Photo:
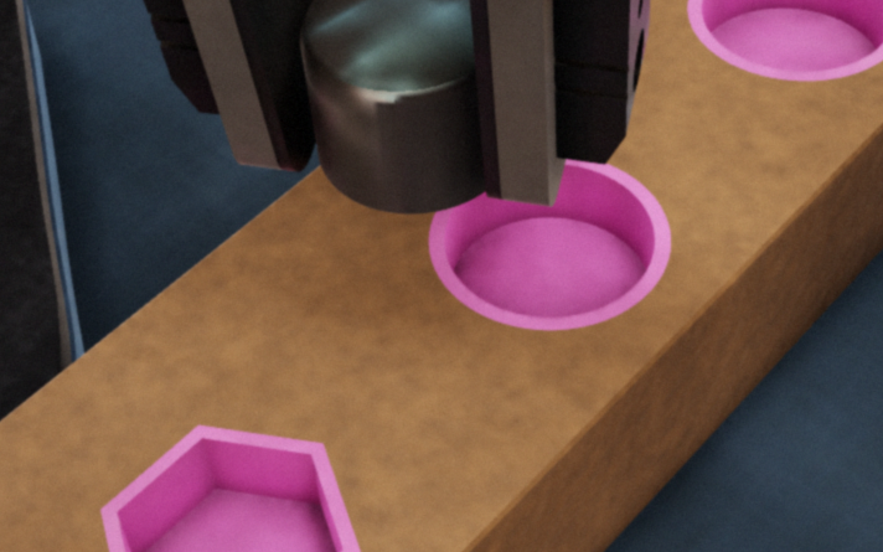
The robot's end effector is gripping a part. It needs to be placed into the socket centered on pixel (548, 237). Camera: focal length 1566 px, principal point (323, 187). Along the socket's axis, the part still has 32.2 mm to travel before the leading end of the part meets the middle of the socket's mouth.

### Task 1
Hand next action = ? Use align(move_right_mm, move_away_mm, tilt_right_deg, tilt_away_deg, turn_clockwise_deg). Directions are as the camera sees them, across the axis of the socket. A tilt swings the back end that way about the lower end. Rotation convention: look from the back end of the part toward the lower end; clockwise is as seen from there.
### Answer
align(15.3, 14.2, 0, 1, 0)
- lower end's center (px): (416, 142)
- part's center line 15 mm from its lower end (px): (406, 40)
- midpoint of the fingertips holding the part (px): (409, 79)
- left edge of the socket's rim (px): (444, 241)
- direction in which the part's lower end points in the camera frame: [0.11, 0.69, 0.71]
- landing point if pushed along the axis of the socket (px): (433, 324)
